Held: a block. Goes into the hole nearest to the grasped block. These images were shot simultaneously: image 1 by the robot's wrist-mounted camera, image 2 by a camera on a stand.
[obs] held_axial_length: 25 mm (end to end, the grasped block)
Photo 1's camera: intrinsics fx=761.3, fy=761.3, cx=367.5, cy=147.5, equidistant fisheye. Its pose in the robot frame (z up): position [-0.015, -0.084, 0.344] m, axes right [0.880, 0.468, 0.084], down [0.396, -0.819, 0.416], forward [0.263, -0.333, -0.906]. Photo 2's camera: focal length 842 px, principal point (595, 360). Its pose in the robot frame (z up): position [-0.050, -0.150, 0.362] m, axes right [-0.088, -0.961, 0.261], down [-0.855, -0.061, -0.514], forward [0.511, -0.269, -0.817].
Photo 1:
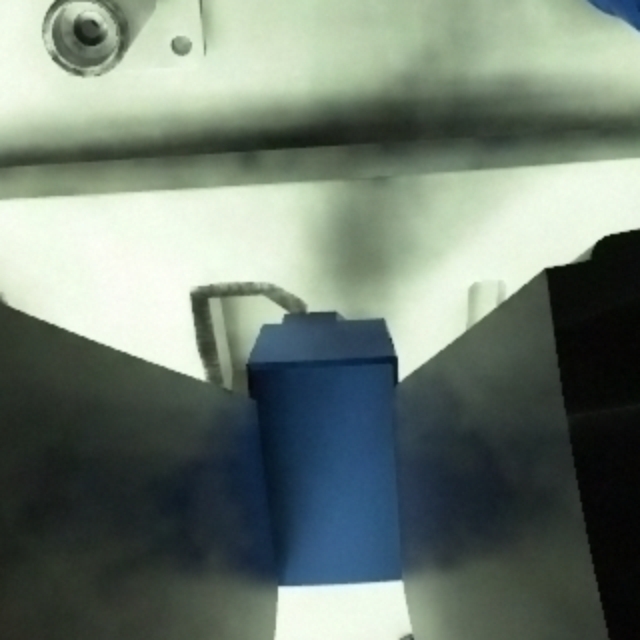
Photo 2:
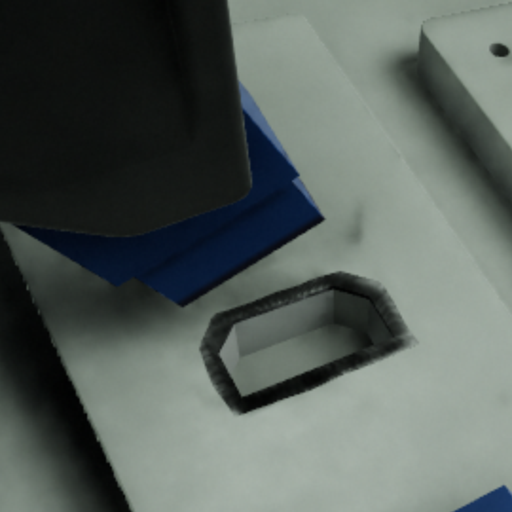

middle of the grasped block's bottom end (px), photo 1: (330, 390)

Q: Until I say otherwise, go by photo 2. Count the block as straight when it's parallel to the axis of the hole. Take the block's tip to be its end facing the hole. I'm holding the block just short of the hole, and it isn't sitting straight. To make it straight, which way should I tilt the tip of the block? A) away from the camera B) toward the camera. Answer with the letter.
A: B
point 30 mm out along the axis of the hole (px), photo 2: (296, 158)

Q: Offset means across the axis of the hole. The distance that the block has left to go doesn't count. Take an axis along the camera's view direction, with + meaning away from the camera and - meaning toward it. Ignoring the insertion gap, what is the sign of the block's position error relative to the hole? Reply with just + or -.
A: +

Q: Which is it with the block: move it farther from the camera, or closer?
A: Move it closer to the camera, 7.2 mm.
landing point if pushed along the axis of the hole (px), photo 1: (326, 332)

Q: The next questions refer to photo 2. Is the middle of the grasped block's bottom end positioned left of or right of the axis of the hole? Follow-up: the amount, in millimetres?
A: left, 6.2 mm
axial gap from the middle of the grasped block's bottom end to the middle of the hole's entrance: 10.6 mm
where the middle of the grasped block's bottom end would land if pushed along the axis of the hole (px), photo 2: (244, 288)

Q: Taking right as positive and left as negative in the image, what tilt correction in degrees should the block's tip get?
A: -23°

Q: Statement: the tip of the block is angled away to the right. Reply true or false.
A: true
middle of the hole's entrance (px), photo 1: (257, 357)
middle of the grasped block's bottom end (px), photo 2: (237, 233)
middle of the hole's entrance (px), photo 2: (303, 333)
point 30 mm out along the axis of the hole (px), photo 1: (249, 553)
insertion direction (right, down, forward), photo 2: [-0.26, 0.51, 0.82]
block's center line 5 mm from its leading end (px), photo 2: (214, 212)
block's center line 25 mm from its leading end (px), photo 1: (330, 482)
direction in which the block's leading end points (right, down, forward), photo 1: [-0.05, 0.01, 1.00]
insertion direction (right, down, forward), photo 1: [-0.08, -0.42, 0.91]
